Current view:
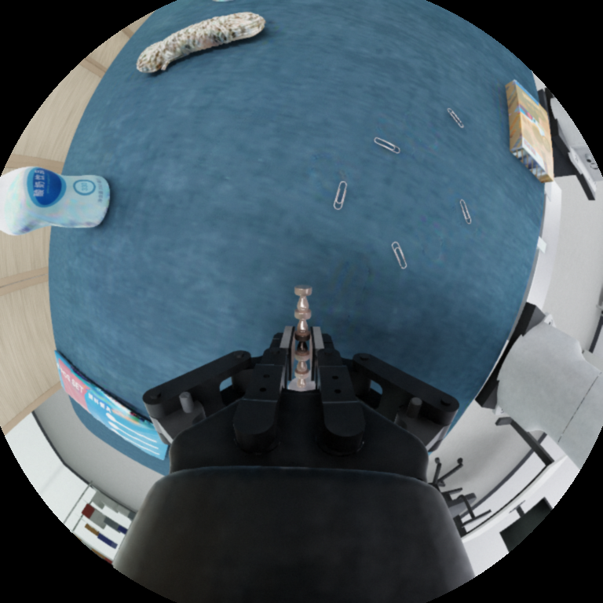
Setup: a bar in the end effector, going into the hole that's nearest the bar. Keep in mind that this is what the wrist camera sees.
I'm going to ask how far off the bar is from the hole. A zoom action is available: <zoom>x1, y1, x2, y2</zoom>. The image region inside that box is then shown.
<zoom>240, 320, 340, 420</zoom>
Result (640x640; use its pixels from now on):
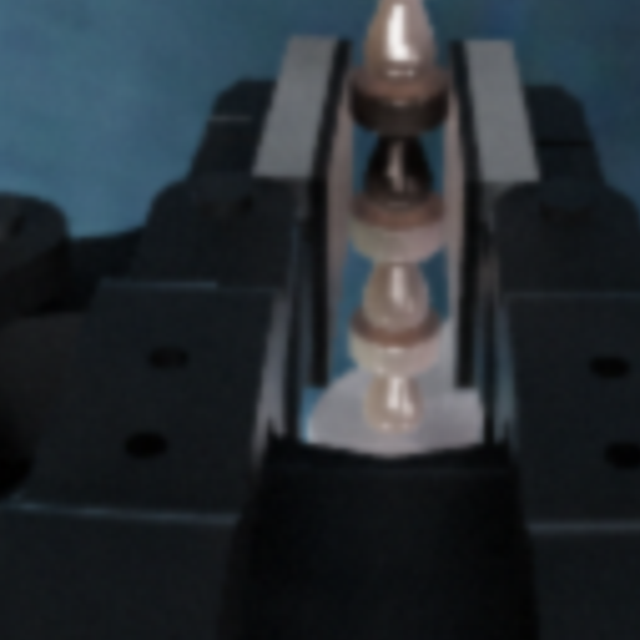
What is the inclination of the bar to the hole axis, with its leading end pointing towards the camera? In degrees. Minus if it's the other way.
-3
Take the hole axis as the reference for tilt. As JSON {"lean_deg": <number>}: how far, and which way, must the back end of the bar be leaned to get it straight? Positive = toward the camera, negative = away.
{"lean_deg": -3}
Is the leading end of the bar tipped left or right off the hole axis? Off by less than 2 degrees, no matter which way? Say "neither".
neither
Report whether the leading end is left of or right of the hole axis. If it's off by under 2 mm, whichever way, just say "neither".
Left
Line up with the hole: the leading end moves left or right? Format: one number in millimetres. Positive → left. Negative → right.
-7
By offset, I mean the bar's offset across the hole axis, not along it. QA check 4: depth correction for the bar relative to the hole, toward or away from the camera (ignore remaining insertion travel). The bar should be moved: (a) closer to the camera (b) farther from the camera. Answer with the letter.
b
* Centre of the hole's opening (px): (446, 423)
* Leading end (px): (394, 423)
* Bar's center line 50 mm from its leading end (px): (400, 58)
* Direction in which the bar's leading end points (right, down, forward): [-0.01, 0.95, 0.31]
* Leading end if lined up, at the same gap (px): (447, 415)
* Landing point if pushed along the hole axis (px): (393, 431)
